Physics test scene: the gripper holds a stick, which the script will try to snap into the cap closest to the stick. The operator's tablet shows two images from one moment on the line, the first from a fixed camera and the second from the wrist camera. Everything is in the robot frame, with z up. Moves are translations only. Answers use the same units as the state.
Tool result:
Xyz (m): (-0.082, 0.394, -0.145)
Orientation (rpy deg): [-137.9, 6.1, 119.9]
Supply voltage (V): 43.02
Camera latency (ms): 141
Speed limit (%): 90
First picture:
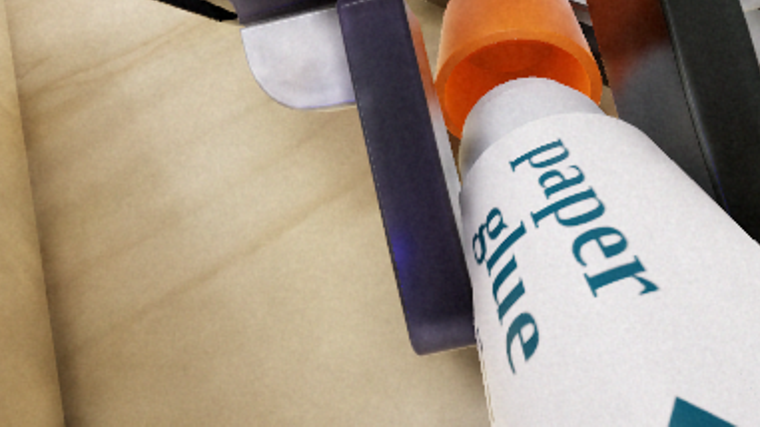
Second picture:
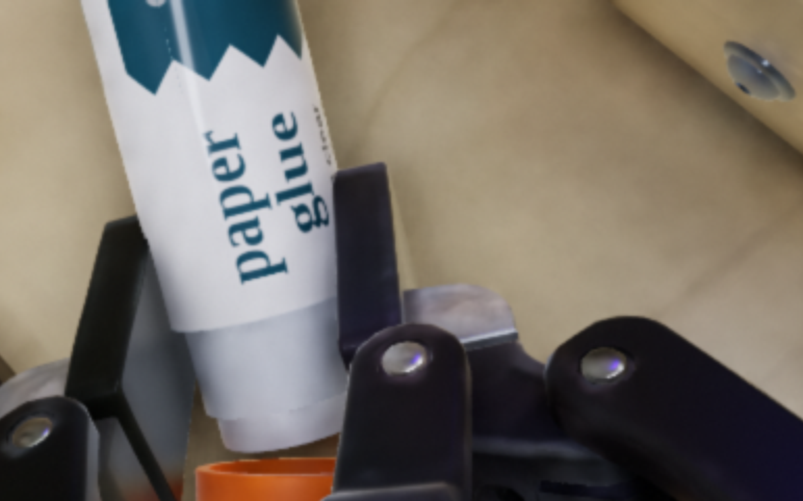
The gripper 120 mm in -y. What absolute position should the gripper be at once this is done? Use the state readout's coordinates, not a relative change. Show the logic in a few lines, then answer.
Now at (-0.082, 0.394, -0.145)
Move by (0.000, -0.120, 0.000)
x: -0.082 + 0.000 = -0.082
y: 0.394 - 0.120 = 0.274
z: -0.145 + 0.000 = -0.145
So: (-0.082, 0.274, -0.145)
